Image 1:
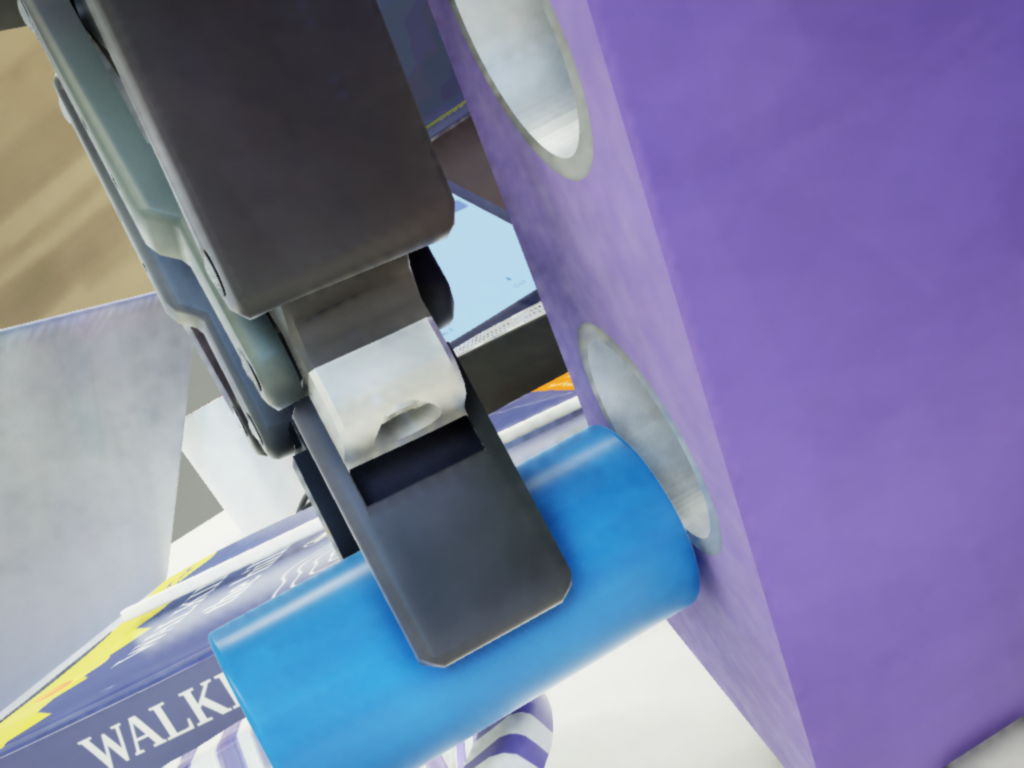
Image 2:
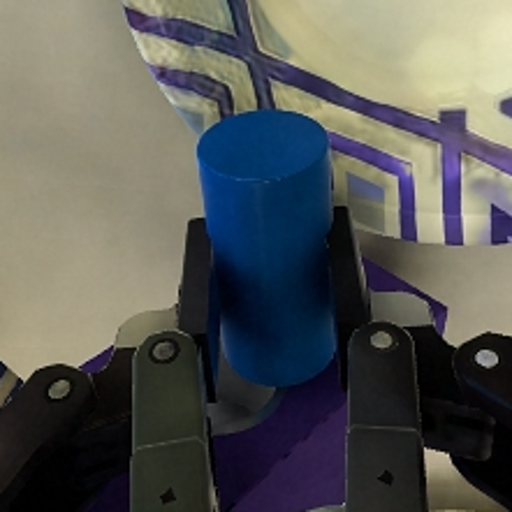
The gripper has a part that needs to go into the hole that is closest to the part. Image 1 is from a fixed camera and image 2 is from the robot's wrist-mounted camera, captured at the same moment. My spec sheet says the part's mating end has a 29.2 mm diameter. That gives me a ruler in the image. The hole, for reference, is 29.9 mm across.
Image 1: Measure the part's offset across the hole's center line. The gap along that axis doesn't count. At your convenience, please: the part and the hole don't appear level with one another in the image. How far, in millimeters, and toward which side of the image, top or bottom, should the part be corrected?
Toward the top, 8 mm
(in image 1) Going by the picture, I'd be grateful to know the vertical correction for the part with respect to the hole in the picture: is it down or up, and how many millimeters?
Up, 8 mm
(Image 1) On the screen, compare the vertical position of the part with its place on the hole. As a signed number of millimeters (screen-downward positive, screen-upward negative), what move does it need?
-8 mm
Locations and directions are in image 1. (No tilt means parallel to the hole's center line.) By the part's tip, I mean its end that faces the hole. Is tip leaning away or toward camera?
away
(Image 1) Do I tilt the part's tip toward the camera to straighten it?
Yes.
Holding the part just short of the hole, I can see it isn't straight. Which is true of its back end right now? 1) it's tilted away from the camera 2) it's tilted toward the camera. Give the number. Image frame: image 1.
2
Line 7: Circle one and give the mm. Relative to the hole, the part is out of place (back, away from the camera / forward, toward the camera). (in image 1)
Back, away from the camera, 15 mm
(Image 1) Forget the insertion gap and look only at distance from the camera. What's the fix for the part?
Move it toward the camera.
